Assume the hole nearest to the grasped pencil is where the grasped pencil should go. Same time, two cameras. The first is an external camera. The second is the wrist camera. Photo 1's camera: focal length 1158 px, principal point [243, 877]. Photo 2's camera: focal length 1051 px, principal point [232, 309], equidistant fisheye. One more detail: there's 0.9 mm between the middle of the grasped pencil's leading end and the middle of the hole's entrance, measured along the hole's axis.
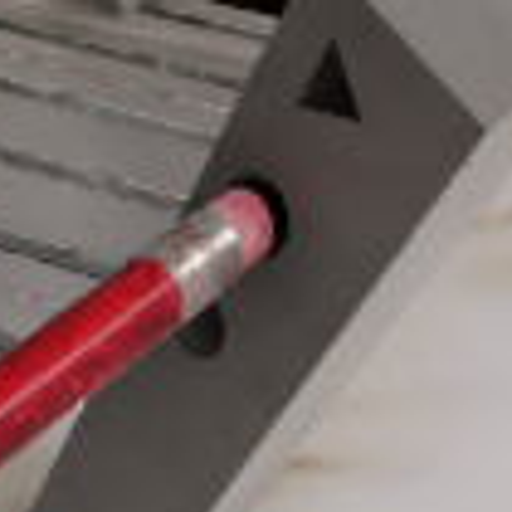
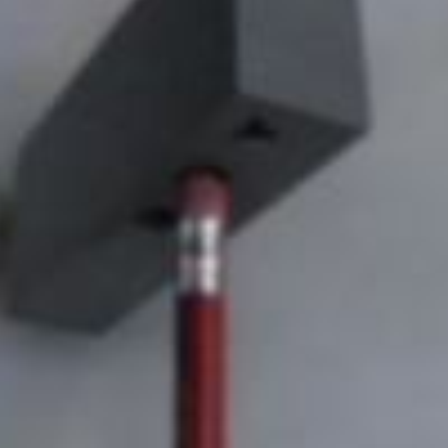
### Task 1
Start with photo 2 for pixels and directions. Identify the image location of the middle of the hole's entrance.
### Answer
[201, 178]
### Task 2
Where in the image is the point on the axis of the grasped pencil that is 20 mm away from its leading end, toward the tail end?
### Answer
[200, 303]
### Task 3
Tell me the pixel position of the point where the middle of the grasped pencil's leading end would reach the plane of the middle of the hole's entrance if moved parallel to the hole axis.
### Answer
[200, 178]
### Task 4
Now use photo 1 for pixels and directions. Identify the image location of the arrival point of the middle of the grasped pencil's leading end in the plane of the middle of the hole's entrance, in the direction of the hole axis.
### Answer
[254, 217]
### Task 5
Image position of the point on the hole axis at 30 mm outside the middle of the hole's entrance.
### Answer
[98, 328]
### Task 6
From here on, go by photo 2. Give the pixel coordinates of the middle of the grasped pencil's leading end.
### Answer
[200, 183]
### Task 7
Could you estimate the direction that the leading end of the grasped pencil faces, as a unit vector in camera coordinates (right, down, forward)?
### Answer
[-0.01, -0.94, 0.33]
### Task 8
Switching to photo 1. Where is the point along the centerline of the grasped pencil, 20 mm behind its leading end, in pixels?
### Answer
[147, 299]
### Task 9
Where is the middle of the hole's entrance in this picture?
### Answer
[255, 218]
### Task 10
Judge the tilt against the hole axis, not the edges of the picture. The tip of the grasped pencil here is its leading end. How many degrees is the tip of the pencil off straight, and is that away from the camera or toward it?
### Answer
2°, toward the camera
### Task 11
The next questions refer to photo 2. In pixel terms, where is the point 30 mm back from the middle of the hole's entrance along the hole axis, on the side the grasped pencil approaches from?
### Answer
[203, 358]
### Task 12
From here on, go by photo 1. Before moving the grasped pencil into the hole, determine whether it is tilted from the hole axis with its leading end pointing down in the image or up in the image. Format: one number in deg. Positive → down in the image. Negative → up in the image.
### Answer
-1
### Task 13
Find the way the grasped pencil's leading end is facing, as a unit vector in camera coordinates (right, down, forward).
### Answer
[0.52, -0.69, 0.50]
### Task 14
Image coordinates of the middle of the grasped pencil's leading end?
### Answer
[249, 220]
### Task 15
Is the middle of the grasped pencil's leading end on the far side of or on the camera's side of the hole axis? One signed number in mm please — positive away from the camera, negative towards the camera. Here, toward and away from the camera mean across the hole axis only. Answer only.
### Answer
0.1
